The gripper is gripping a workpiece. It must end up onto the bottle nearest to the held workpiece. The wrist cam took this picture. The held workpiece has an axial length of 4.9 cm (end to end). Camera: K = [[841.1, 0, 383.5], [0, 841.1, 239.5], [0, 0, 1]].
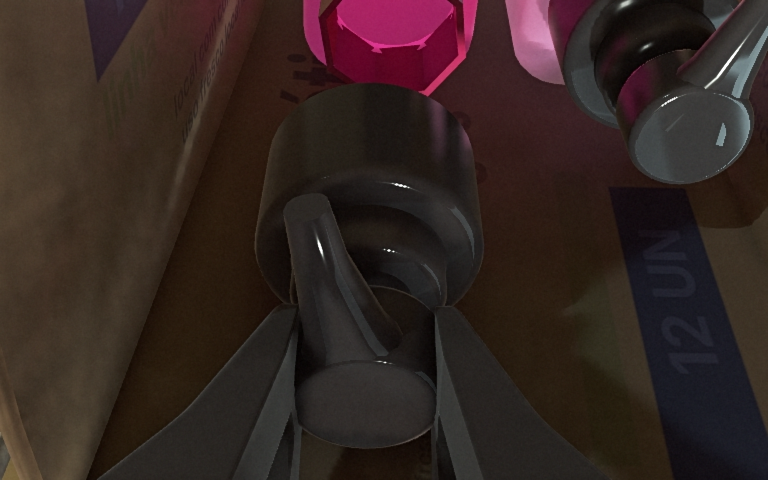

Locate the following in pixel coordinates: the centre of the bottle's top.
(393, 38)
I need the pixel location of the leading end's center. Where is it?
(371, 170)
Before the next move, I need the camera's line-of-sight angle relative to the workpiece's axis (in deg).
38°
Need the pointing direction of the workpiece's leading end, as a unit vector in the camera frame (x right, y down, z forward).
[0.00, -0.68, 0.73]
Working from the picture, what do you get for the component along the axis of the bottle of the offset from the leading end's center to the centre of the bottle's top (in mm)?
32 mm
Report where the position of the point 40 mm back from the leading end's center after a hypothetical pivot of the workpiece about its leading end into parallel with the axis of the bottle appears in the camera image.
(364, 346)
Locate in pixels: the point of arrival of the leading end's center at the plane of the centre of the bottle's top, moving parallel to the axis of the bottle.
(375, 73)
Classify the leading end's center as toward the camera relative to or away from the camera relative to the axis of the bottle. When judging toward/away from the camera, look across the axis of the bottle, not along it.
Away
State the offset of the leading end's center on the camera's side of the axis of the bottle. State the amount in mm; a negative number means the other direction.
-8
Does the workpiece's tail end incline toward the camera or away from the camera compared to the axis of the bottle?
Away
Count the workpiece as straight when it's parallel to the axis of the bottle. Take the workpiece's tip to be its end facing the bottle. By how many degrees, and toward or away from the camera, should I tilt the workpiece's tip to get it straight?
2 degrees, away from the camera.
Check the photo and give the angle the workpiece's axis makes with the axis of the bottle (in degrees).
2°
